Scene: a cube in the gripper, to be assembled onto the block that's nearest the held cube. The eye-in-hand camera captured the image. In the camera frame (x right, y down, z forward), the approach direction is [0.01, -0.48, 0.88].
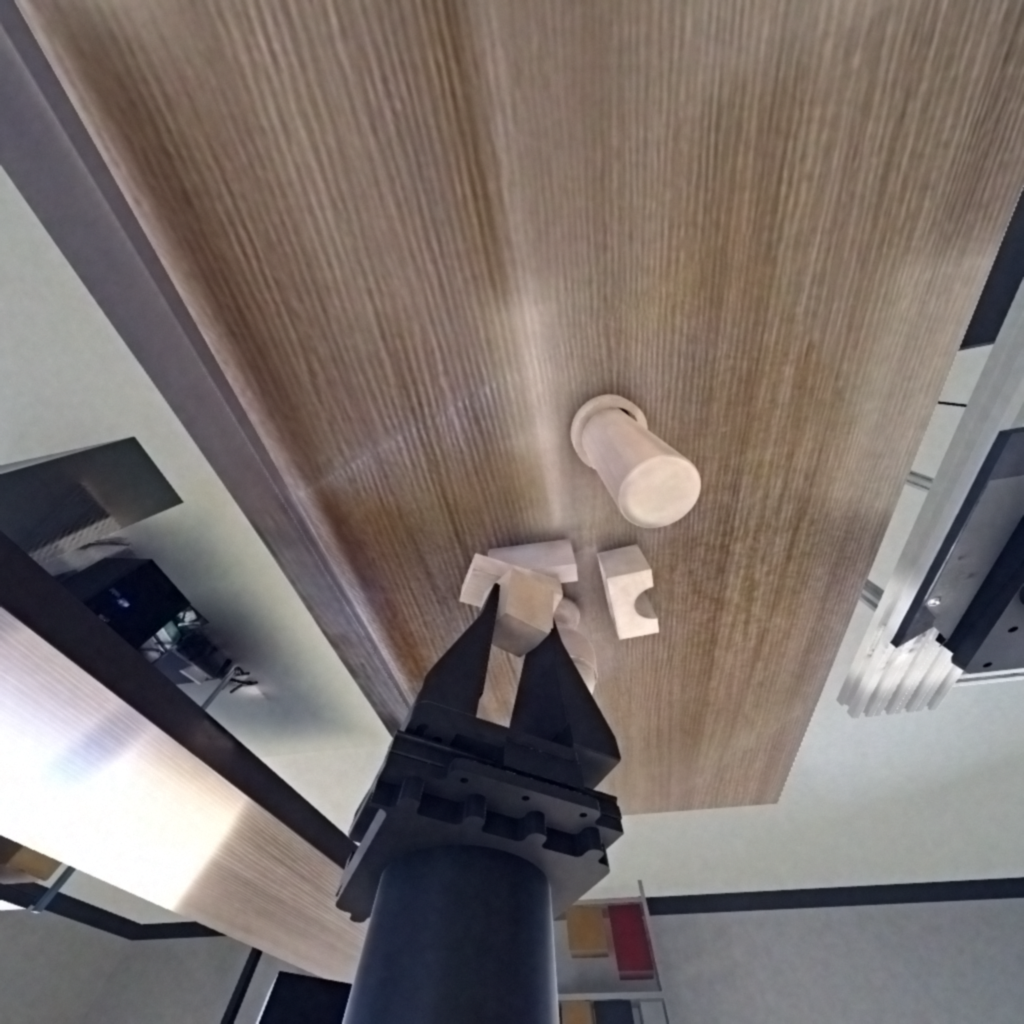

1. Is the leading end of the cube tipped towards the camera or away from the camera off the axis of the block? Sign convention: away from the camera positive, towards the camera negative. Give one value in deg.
-6
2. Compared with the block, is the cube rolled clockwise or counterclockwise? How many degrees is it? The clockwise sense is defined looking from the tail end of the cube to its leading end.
12° clockwise
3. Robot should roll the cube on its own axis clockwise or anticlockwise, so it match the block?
anticlockwise
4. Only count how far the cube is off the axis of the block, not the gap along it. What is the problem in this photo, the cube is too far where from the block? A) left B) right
B
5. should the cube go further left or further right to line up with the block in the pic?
further left
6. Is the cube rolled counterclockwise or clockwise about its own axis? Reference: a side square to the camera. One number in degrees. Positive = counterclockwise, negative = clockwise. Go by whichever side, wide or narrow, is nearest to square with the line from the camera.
-28
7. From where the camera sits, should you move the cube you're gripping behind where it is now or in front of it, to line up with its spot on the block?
Behind
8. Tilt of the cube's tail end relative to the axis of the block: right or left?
Left
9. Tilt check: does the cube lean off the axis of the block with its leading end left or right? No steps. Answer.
Right
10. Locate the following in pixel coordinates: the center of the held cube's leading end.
(518, 591)
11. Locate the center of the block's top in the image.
(511, 598)
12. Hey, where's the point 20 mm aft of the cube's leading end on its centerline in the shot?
(514, 619)
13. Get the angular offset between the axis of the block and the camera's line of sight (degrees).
43
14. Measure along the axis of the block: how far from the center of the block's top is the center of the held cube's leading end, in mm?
9 mm
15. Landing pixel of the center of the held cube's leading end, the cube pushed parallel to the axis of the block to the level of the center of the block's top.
(518, 581)
